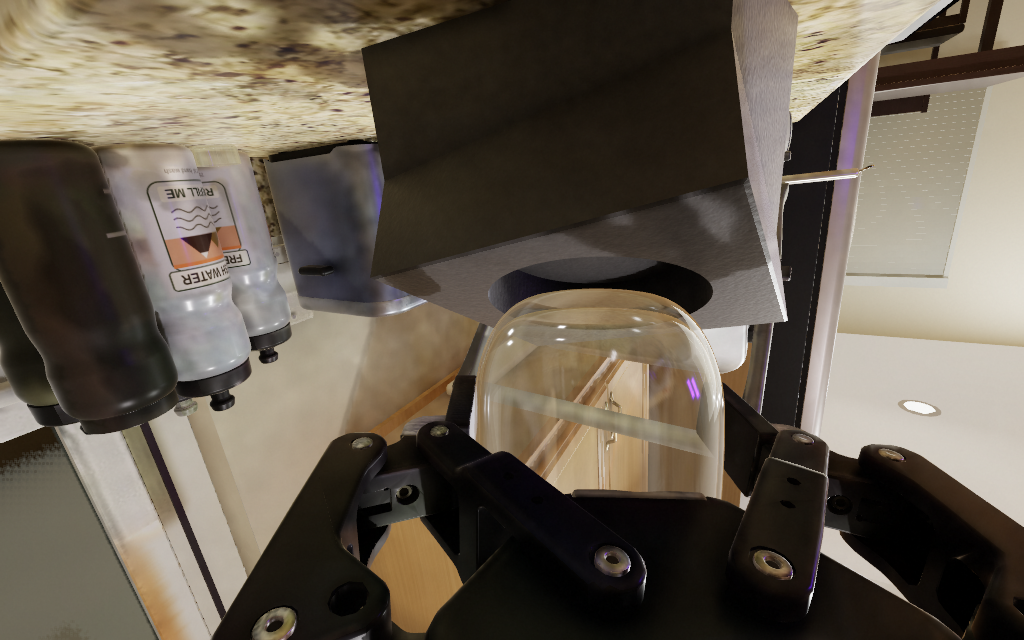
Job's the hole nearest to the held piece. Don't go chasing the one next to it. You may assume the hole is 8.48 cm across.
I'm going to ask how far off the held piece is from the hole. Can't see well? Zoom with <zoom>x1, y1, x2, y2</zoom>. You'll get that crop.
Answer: <zoom>350, 110, 830, 590</zoom>
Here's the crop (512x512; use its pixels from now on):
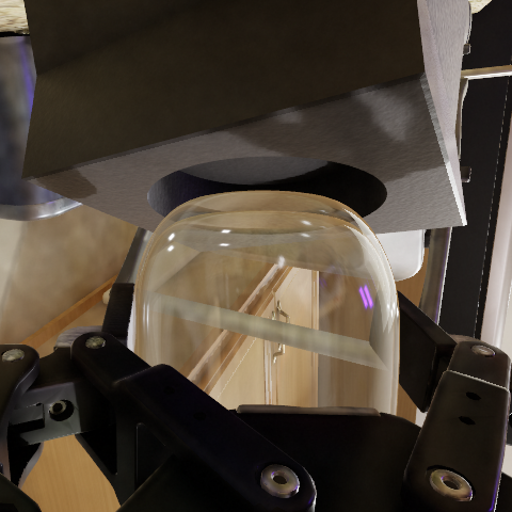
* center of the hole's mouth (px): (261, 204)
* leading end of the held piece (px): (259, 203)
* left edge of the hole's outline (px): (150, 205)
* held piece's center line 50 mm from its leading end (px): (259, 354)
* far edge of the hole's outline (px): (261, 234)
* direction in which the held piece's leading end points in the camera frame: [0.03, -0.99, 0.14]
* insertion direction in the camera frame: [0.05, -0.96, 0.28]
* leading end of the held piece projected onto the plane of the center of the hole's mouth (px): (259, 191)

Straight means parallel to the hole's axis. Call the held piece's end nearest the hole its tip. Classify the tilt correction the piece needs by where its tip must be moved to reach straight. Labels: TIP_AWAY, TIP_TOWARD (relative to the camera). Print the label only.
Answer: TIP_AWAY

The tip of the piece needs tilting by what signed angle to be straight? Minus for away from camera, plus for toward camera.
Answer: -8°

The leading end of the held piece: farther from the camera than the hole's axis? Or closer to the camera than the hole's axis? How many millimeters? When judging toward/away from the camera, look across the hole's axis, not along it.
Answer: closer, 13.3 mm

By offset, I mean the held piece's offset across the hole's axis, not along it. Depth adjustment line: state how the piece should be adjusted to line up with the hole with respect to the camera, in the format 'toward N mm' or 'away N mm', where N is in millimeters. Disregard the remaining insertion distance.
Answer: away 13.3 mm

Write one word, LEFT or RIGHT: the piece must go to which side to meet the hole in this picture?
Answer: RIGHT

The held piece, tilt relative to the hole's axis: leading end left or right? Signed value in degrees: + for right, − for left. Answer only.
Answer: 0
